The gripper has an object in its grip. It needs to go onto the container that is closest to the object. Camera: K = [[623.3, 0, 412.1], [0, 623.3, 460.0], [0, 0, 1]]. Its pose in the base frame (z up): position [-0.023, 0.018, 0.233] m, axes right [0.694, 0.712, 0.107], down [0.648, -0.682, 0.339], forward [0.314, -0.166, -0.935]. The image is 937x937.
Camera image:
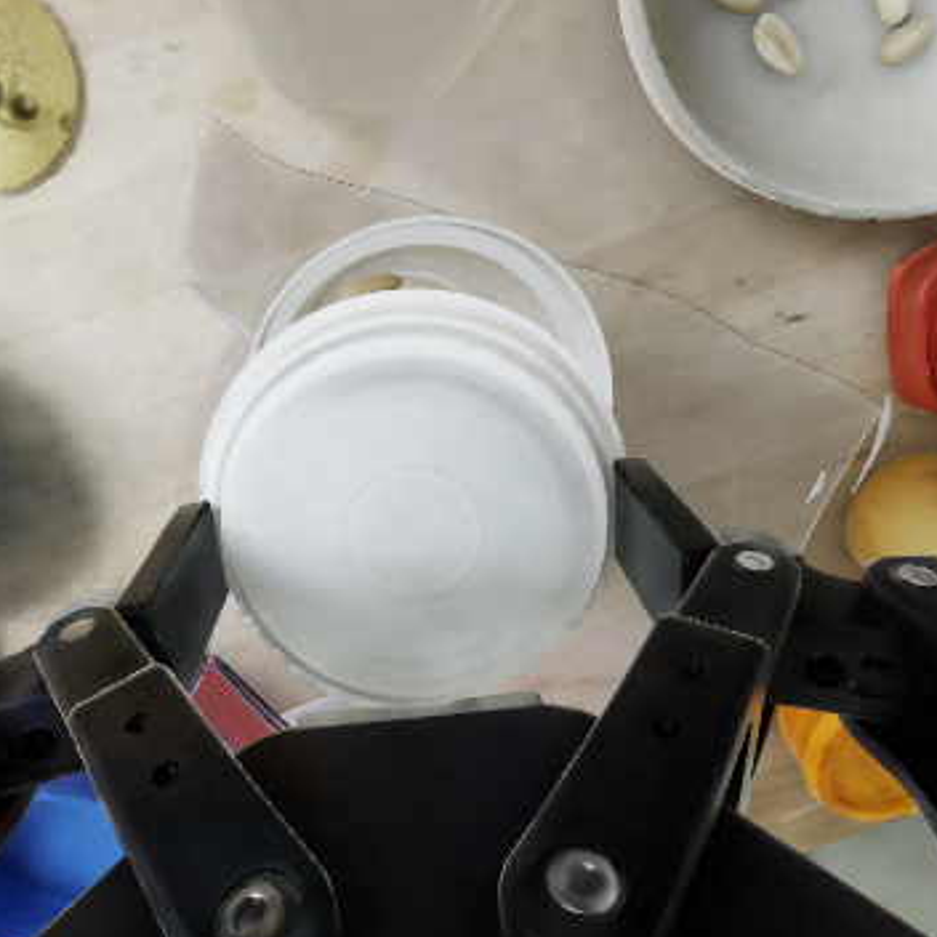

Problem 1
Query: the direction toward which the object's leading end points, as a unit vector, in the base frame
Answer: [0.14, 0.02, -0.99]
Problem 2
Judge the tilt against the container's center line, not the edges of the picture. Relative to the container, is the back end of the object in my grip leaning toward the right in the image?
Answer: No
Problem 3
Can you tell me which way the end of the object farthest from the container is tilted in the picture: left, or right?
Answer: Left
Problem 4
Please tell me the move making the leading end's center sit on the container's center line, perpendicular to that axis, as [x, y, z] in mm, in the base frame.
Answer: [-7.1, 17.1, 0.0]
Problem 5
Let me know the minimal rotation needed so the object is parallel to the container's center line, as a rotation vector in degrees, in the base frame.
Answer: [-1, 8, 0]
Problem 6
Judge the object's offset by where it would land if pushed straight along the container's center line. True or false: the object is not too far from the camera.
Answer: False
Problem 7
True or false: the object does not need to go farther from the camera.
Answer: True
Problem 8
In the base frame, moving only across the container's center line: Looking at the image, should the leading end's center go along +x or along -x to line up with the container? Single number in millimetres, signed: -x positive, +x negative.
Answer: 7.1
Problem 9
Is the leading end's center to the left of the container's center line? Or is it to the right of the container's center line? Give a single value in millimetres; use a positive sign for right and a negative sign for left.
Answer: -12.3
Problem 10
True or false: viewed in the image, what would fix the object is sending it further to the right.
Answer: True
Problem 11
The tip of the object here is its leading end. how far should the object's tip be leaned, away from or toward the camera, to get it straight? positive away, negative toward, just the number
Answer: -7°
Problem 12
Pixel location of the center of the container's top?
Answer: (433, 420)
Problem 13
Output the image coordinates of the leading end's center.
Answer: (412, 516)
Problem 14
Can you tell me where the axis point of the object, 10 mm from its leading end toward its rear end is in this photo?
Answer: (411, 532)
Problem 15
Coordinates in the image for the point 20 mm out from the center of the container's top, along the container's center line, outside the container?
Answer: (446, 445)
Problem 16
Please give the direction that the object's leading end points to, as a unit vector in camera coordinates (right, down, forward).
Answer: [0.00, -0.26, 0.97]
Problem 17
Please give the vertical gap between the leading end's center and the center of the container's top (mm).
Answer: 18.7
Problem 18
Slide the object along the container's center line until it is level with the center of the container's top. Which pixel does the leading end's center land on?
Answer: (404, 485)
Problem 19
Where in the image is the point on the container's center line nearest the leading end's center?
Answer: (445, 443)
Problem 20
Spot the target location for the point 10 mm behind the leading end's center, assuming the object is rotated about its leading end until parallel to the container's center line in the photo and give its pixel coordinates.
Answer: (417, 536)
